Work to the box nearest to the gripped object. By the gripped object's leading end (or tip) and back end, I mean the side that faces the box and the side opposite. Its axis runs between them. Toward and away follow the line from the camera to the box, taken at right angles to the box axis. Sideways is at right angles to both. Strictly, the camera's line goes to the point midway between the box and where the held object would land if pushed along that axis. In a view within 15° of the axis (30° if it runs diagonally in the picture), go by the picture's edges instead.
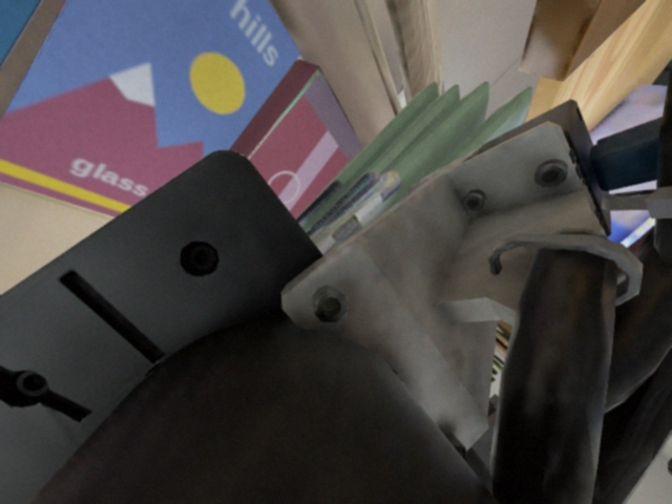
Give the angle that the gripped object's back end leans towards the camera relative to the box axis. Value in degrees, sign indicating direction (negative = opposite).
-4
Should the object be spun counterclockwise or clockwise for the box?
Counterclockwise
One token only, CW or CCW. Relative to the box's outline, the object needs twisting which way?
CCW
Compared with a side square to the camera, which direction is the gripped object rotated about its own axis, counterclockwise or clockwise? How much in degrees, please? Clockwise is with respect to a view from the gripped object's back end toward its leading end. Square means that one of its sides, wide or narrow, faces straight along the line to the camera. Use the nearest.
4° clockwise
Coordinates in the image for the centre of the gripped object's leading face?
(343, 222)
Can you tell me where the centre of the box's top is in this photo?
(282, 185)
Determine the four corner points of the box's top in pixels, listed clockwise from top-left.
(319, 65), (363, 144), (259, 262), (180, 237)
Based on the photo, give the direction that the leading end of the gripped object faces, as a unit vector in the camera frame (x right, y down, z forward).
[-0.61, -0.65, 0.46]
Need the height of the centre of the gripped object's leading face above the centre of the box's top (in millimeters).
81.0
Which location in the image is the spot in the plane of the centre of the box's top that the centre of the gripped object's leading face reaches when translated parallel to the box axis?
(295, 176)
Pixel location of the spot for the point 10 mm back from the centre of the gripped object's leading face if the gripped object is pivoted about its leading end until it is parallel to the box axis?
(350, 229)
